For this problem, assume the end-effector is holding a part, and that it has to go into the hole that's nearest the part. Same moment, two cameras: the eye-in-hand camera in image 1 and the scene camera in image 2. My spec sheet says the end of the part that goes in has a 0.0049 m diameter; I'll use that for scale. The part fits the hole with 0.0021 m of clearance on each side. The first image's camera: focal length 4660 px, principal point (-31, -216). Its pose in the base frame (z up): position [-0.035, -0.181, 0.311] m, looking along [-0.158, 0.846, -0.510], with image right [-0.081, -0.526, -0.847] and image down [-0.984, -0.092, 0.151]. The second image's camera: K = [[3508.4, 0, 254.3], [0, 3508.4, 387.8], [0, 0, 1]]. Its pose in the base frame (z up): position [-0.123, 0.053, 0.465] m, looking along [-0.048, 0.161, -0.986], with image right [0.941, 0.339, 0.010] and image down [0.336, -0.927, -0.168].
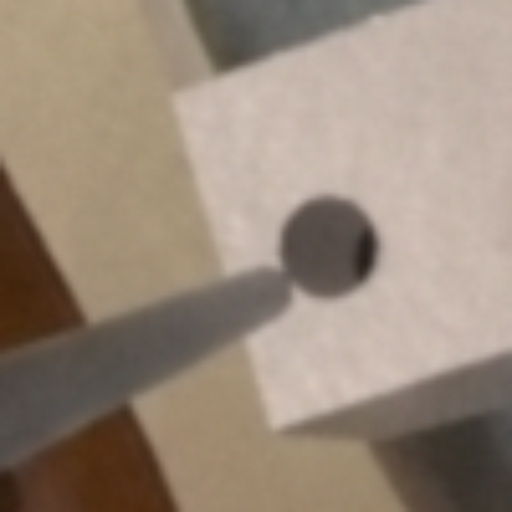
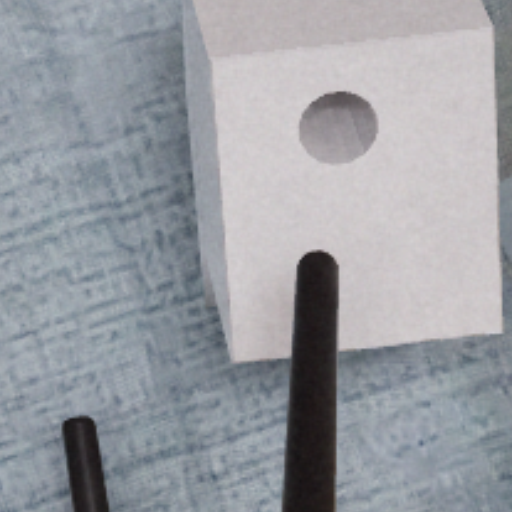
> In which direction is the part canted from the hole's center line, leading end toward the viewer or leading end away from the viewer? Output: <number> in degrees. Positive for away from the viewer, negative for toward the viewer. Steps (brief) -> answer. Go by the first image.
Leading end at (267, 292)
50 mm back along its center line: (162, 338)
If it were straight, that would be at (40, 257)
The difference has a component of 128.0 px toward the viewer
At about 12.84 px/mm, that's 128.0 / 12.84 = 10.0 mm
Its tail end leans asin(10.0 / 50) = 12° that way, so its leading end points away from the viewer
Final answer: 12
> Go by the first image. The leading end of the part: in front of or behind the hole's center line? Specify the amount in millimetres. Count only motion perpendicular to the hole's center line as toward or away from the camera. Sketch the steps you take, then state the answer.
The first image: leading end at (267, 292), hole at (327, 247)
The second image: leading end at (317, 263), hole at (338, 128)
Let g be the gap along the axis, d the offset away from the first image's camera, and s the offset downward in the first image
s ≈ 4.6 mm
In the first image it looks 4.3 mm out along the axis: 0.32 g + 0.95 d - 0.02 s = 4.3
In the second image it looks 12.9 mm out along the axis: 0.45 g - 0.67 d - 0.59 s = 12.9
Solving: g = 27.7 mm, d = -4.7 mm
Final answer: 4.7 mm in front
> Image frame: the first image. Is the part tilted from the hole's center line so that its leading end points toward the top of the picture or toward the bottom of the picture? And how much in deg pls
5° up
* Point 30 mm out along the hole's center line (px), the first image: (212, 226)
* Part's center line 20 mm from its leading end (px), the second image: (313, 379)
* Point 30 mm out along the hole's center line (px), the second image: (379, 248)
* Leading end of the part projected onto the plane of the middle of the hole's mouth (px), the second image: (283, 151)
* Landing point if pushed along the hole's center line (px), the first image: (371, 307)
